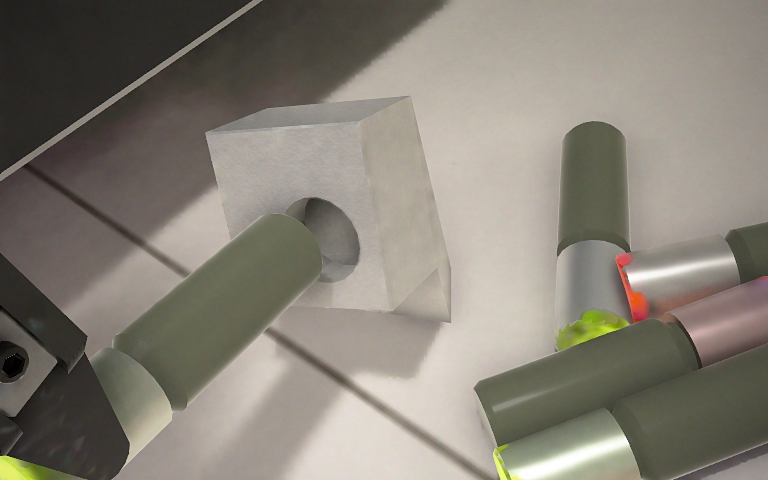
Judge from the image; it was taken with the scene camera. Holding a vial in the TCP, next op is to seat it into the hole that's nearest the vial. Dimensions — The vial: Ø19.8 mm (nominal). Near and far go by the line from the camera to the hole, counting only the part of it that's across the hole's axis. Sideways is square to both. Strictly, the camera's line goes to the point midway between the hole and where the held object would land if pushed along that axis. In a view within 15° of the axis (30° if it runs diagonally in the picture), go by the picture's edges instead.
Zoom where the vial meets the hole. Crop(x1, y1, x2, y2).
crop(50, 120, 410, 480)
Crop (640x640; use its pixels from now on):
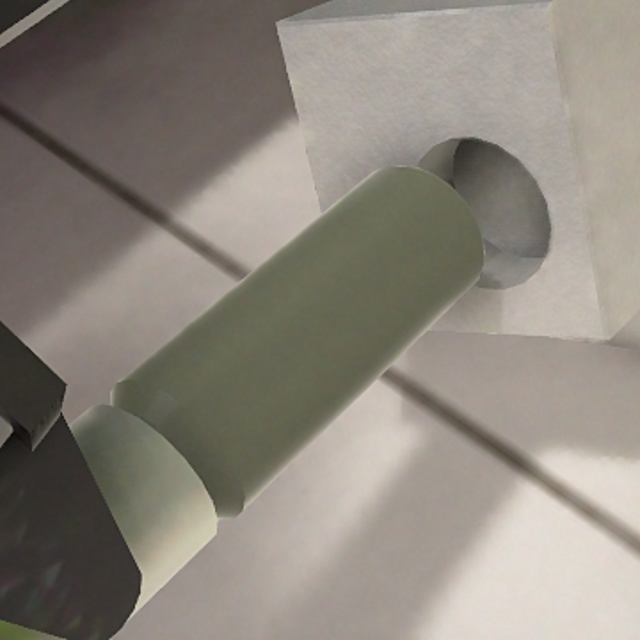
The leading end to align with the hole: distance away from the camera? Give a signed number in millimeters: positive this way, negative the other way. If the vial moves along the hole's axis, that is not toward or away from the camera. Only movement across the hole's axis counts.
-4.7
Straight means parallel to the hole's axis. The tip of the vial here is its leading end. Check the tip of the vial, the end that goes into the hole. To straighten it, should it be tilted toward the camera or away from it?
Away from it
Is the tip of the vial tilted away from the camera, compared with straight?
No
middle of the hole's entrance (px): [479, 214]
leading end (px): [430, 222]
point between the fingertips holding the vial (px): [65, 588]
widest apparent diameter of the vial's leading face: 145 px
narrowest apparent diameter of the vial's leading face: 85 px
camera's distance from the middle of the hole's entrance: 19.0 cm
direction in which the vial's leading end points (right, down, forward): [0.53, -0.54, 0.66]
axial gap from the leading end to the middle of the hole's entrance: 3.5 mm
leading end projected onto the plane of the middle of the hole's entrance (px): [444, 213]
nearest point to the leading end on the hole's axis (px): [465, 224]
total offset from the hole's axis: 5.4 mm
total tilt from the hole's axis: 15.0 deg
